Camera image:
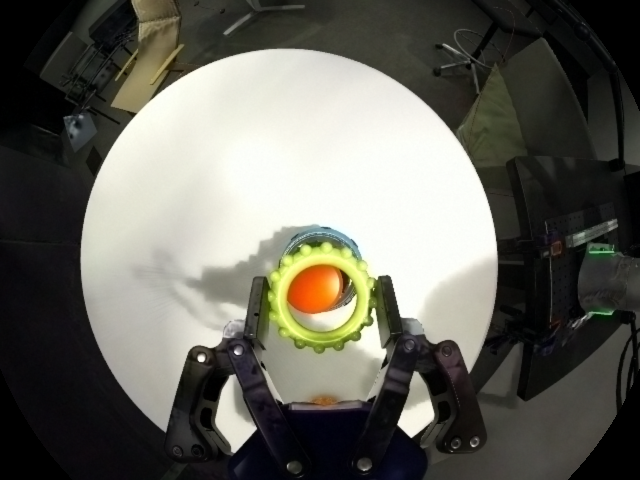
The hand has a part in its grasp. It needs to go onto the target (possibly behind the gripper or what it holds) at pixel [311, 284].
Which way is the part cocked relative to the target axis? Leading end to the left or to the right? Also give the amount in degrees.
5° left

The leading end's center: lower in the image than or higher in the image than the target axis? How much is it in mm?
7.3 mm lower

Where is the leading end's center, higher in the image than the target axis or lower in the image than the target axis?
lower
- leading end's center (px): (321, 297)
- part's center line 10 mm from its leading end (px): (322, 300)

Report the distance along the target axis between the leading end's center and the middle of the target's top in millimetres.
Unclear from nearly end-on: roughly 0 to 14 mm. A side view would help.
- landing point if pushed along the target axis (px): (322, 296)
